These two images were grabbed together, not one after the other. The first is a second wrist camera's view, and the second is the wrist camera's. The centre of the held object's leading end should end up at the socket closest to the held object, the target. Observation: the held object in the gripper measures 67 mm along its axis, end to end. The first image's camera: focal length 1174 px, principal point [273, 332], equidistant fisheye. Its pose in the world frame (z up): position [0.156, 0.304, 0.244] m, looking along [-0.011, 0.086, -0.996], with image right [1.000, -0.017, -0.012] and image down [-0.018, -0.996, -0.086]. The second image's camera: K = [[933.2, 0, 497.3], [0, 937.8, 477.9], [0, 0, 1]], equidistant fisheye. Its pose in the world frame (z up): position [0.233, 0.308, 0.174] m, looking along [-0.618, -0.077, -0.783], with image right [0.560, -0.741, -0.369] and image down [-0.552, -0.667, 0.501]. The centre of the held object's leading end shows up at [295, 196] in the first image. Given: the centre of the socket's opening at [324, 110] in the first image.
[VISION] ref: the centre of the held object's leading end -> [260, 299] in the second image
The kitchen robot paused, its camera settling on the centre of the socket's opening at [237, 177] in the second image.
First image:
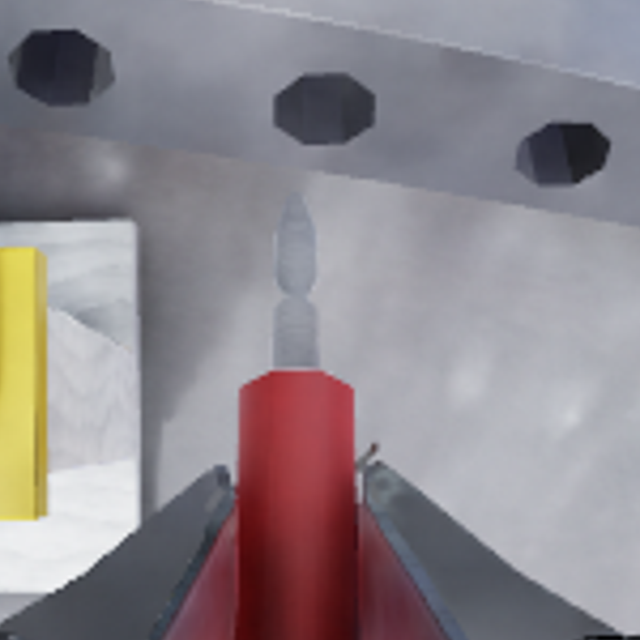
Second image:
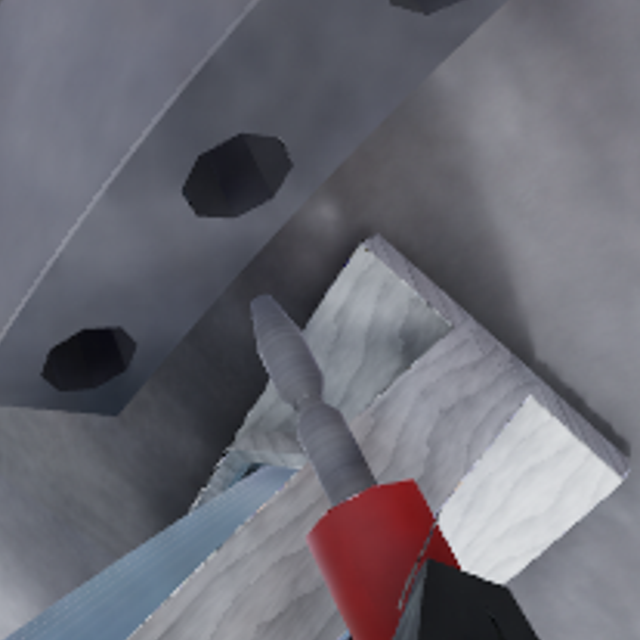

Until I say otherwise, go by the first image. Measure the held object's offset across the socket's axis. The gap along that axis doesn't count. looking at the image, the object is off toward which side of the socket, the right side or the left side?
the left side

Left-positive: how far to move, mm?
-4.7 mm

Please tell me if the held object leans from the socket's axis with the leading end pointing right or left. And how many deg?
right, 0.9°

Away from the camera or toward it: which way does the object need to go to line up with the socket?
away

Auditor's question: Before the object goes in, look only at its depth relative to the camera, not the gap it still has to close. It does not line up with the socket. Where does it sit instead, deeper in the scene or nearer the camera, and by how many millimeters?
Nearer the camera, 1.7 mm
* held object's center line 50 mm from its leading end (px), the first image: [296, 529]
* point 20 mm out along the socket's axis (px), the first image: [329, 212]
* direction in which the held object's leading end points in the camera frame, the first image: [0.01, -0.84, 0.55]
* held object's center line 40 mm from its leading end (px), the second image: [393, 572]
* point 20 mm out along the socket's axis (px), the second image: [290, 283]
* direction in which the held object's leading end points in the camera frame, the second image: [-0.47, -0.83, 0.29]
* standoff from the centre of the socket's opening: 18.4 mm
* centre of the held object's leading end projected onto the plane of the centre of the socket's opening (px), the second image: [214, 202]
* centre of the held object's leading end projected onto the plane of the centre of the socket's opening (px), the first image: [292, 103]
